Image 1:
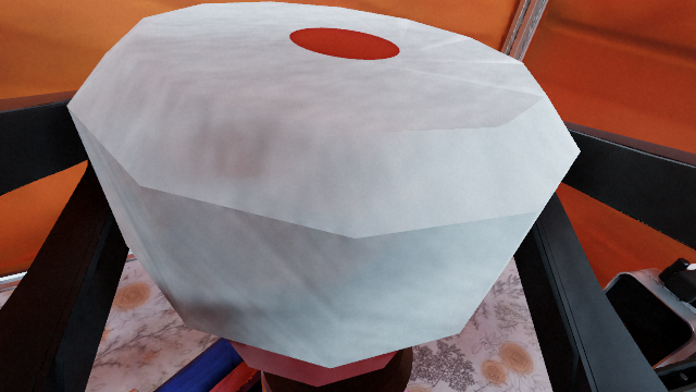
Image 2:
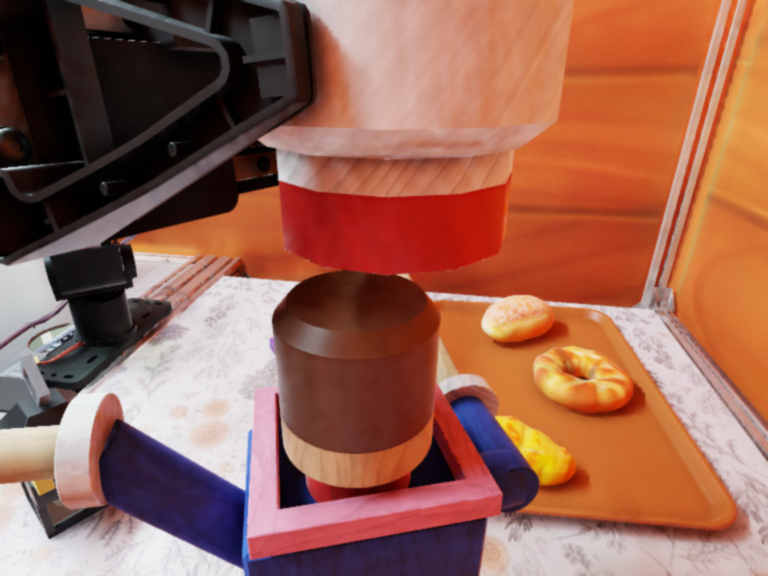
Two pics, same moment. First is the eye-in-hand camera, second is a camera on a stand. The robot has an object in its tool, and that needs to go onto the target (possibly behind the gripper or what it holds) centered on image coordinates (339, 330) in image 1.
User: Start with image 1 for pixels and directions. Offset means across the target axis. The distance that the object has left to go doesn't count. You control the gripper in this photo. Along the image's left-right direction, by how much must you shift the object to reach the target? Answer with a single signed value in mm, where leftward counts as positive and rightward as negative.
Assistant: -8 mm

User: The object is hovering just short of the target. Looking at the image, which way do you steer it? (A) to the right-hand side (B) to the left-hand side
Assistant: A

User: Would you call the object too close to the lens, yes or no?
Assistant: No

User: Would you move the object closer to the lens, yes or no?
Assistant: Yes

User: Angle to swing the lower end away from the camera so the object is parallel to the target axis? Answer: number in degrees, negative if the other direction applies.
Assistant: -1

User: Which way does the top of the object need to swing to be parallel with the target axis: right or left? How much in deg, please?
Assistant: 0°

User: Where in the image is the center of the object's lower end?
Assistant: (320, 274)

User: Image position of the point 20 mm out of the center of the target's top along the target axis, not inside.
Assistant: (348, 288)

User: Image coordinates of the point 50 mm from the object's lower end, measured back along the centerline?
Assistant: (339, 100)

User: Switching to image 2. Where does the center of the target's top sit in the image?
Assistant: (356, 296)

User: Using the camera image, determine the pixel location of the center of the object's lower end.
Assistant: (392, 233)

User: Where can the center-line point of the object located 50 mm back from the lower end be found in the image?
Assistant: (395, 16)

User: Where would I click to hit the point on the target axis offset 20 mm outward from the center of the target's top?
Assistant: (356, 226)

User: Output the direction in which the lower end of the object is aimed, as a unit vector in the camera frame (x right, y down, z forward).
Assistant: [0.00, 0.92, 0.40]

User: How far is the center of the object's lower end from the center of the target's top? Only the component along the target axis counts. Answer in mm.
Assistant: 17 mm

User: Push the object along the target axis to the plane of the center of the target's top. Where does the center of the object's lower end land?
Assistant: (391, 293)

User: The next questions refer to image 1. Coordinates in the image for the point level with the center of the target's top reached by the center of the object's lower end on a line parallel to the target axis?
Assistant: (315, 310)

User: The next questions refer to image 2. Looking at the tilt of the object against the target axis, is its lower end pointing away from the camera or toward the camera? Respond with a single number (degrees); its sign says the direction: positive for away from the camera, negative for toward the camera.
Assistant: -1
